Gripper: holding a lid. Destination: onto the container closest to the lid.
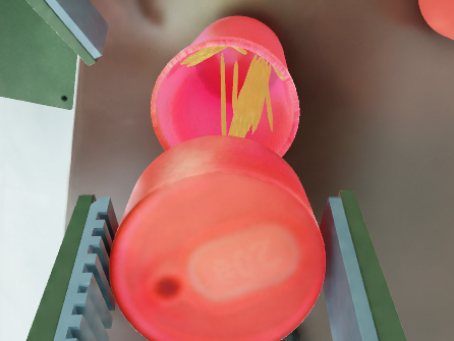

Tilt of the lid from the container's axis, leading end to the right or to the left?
left
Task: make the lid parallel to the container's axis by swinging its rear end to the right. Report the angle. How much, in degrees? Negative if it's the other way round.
-5
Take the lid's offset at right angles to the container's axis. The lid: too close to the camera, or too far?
Too far
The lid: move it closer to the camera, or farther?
Closer
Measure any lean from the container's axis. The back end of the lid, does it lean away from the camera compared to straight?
No
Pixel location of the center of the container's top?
(224,114)
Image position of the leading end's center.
(219,220)
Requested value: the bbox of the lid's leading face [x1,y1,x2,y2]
[127, 134, 308, 297]
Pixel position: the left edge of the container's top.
(150,99)
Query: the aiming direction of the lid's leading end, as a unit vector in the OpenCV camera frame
[-0.07, -0.23, 0.97]
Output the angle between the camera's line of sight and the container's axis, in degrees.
20
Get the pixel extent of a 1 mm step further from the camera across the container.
2.9
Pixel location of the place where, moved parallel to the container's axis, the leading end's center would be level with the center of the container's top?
(226,181)
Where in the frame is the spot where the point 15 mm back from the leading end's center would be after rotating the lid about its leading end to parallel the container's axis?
(213,255)
